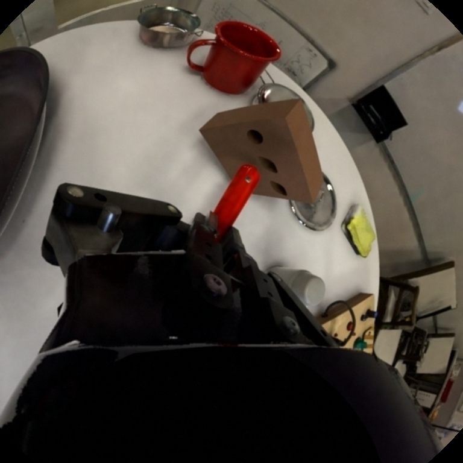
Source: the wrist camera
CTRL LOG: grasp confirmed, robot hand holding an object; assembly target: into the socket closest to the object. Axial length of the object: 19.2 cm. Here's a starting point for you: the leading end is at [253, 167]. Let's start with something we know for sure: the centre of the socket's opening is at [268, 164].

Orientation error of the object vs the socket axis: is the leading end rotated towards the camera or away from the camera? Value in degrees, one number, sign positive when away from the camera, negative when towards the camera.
-1
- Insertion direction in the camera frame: [0.52, -0.80, 0.30]
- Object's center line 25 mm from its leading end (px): [240, 189]
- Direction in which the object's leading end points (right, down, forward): [0.47, -0.83, 0.28]
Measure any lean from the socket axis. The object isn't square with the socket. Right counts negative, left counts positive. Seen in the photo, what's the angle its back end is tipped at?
-4°
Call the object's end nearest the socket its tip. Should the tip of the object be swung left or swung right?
It should be swung right.
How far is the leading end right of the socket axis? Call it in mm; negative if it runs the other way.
-9
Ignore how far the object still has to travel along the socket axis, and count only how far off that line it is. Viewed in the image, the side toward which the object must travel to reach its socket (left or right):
Right
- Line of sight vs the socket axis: 51°
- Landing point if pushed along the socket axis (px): [259, 160]
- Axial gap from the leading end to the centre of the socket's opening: 10 mm
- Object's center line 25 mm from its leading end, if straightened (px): [238, 188]
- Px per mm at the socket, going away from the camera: 0.7
